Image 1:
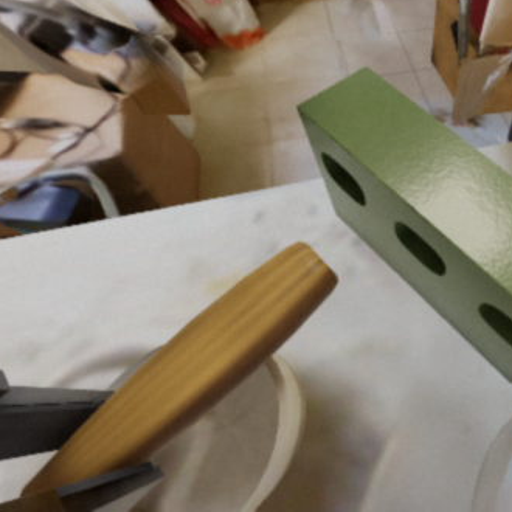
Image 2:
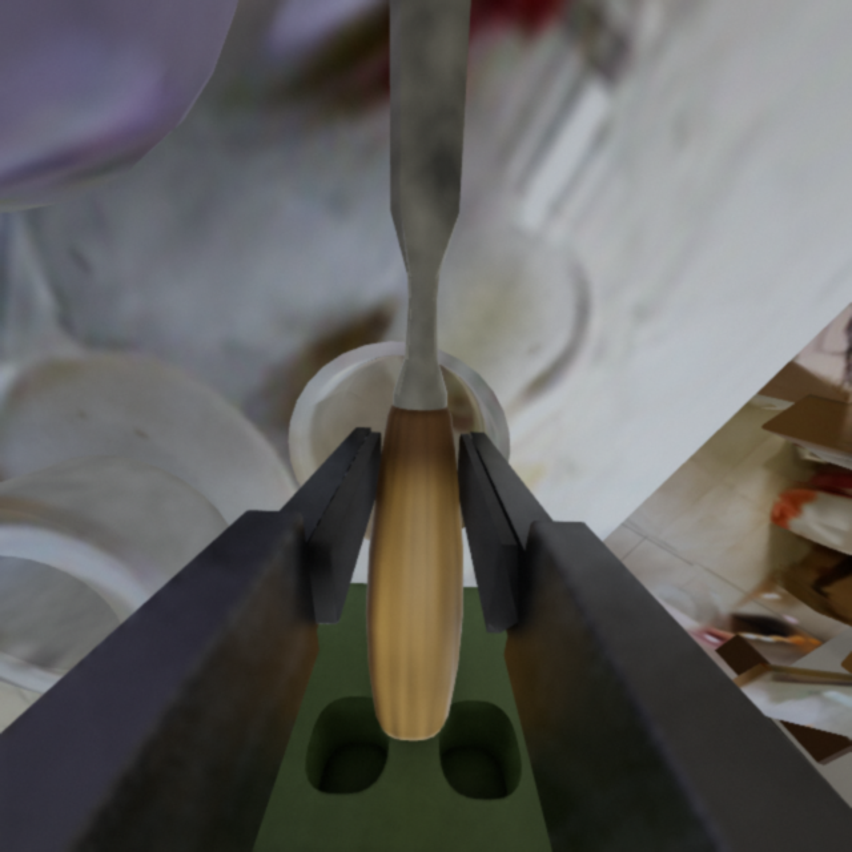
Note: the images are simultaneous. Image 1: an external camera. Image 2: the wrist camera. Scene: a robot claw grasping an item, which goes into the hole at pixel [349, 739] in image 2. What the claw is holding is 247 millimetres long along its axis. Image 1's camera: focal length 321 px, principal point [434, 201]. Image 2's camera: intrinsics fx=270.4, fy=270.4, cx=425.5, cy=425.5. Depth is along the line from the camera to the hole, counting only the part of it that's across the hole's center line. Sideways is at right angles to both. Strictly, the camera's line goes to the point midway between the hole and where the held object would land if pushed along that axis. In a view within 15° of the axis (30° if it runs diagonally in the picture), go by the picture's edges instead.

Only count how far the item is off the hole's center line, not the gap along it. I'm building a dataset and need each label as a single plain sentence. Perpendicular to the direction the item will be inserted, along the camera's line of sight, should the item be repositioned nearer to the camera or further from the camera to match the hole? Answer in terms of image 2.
It should be repositioned further from the camera.
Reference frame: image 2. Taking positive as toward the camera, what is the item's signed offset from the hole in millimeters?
+9.9 mm
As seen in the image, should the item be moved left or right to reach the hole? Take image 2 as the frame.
Left
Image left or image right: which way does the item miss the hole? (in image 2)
Image right
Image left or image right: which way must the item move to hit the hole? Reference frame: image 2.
Image left
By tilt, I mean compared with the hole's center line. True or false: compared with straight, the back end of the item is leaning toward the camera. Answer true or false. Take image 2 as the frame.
false
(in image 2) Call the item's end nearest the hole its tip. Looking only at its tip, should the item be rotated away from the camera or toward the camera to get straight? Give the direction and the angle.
Away from the camera, 4°
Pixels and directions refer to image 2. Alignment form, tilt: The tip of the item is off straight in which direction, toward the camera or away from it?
The tip is off straight by 4° toward the camera.
